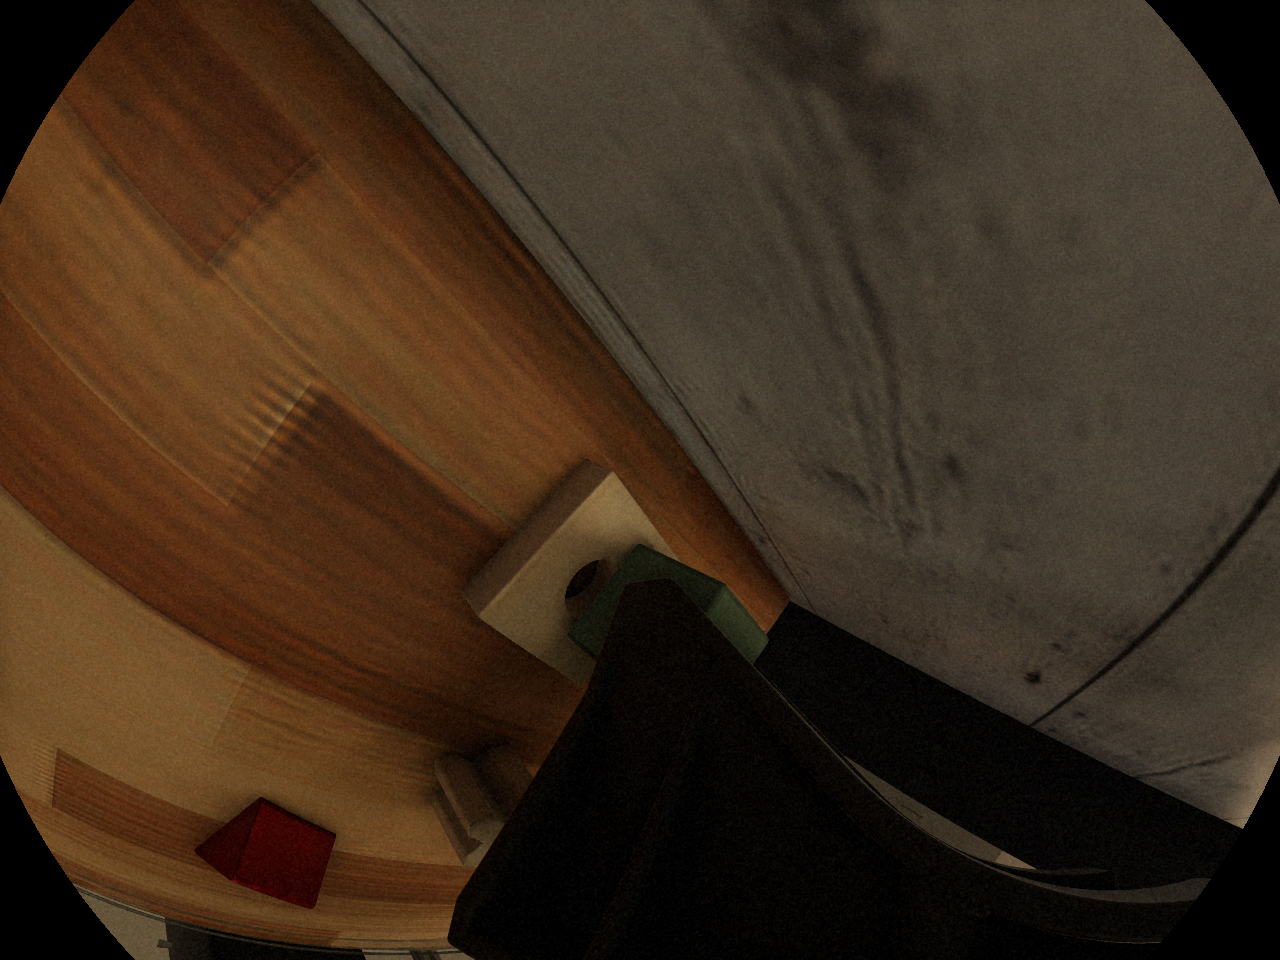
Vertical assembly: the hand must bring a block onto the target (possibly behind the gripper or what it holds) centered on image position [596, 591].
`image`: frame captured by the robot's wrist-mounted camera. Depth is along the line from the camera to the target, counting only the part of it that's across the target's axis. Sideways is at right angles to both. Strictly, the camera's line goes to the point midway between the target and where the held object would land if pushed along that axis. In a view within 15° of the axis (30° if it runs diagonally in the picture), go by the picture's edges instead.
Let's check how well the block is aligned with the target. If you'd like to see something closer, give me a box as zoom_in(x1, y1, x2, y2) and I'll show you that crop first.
zoom_in(340, 420, 730, 810)
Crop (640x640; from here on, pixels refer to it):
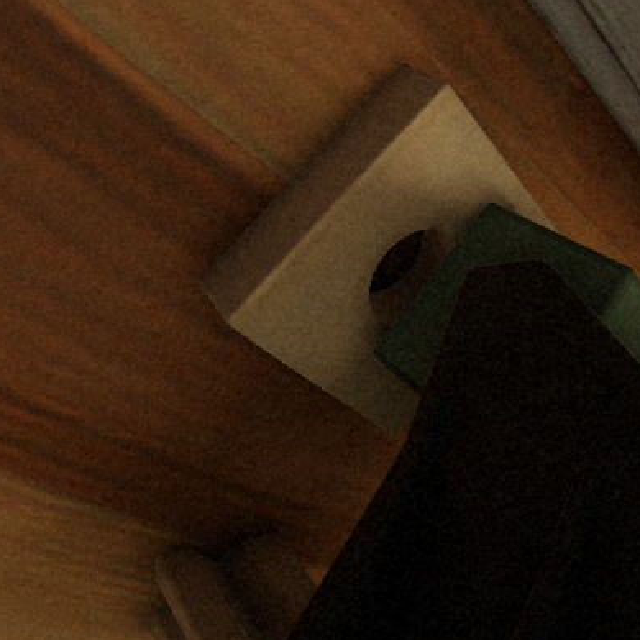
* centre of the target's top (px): [420, 280]
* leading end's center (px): [480, 319]
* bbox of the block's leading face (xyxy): [365, 197, 575, 424]
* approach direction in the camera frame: [-0.61, -0.29, 0.74]
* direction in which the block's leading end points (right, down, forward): [-0.61, -0.20, 0.76]
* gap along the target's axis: 2.4 mm
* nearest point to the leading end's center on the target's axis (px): [429, 288]
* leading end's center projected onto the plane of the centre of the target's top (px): [471, 312]

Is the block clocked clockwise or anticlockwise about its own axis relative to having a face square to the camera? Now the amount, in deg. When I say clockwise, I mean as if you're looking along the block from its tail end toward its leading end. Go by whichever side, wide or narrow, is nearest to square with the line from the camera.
clockwise, 5°

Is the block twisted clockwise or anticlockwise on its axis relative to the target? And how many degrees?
anticlockwise, 2°

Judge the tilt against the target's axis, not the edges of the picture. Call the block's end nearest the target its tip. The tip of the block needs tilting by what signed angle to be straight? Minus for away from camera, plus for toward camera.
+4°

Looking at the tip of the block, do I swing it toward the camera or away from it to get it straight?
Toward

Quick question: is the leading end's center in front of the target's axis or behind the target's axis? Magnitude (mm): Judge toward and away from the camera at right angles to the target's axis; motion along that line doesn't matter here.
behind, 13.5 mm

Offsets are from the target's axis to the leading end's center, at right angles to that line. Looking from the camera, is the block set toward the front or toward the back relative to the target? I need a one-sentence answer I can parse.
It is set toward the back.

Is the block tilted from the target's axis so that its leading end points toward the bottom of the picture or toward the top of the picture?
down

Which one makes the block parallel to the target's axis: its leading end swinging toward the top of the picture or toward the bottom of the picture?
up
